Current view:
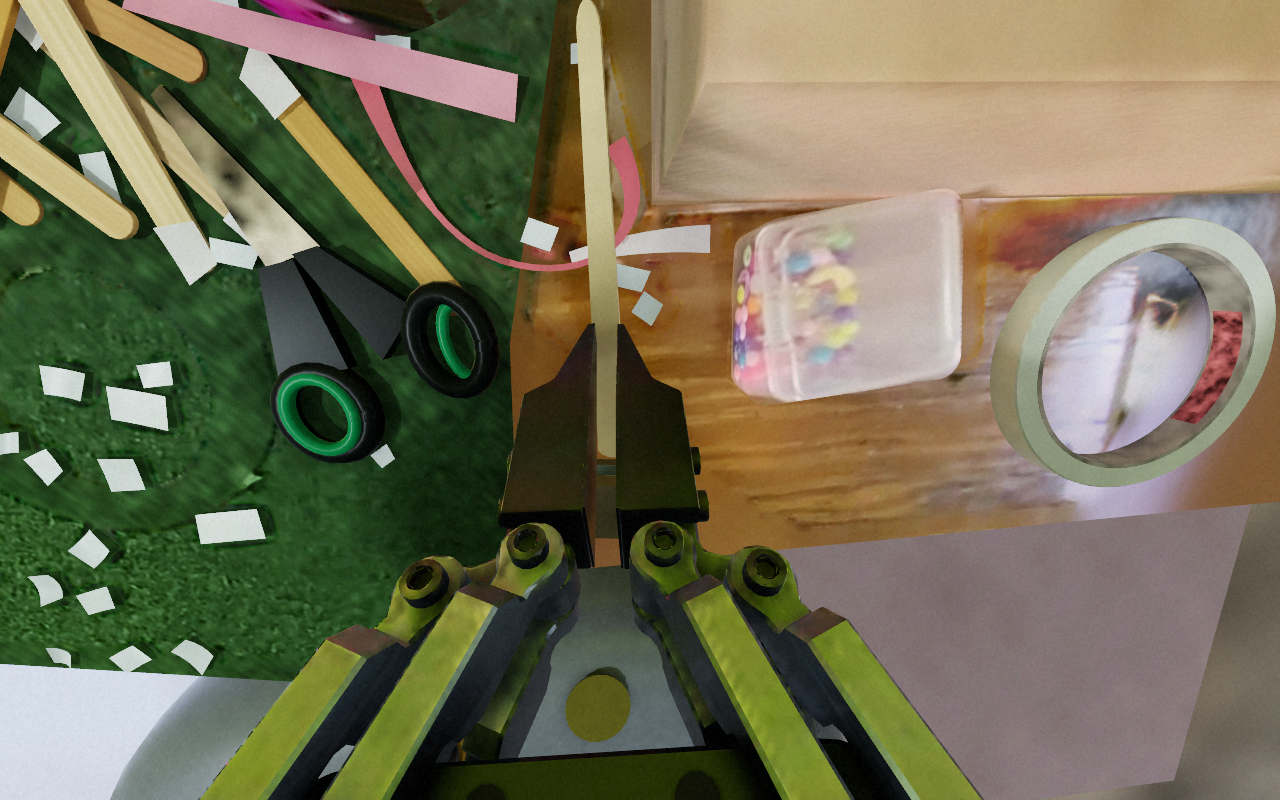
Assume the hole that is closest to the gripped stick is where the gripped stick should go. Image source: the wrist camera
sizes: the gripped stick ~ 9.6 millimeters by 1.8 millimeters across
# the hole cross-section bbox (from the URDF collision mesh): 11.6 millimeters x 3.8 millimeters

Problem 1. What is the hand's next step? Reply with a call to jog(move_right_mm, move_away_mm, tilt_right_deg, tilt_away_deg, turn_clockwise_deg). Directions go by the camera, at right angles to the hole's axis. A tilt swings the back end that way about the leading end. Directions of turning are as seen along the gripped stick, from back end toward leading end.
jog(-4.5, -2.8, 0, -5, -2)
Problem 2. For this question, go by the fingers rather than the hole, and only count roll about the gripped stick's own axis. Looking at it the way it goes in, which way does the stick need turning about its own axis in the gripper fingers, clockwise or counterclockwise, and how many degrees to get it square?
5.9° counterclockwise
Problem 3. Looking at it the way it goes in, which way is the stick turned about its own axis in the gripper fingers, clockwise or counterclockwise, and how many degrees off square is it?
5.9° clockwise
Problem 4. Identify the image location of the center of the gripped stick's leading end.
[613, 455]
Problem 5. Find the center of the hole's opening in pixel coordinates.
[600, 469]
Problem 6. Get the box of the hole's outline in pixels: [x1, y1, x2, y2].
[582, 464, 618, 475]
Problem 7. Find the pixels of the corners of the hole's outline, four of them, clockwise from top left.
[583, 464], [618, 465], [617, 475], [582, 474]
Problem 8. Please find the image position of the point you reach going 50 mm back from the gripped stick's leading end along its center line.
[605, 318]
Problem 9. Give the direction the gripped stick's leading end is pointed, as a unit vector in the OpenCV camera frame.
[0.00, 0.78, 0.63]
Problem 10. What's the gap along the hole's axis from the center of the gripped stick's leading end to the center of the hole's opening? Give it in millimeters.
3 mm
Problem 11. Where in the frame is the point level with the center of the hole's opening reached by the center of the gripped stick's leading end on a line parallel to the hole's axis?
[613, 461]
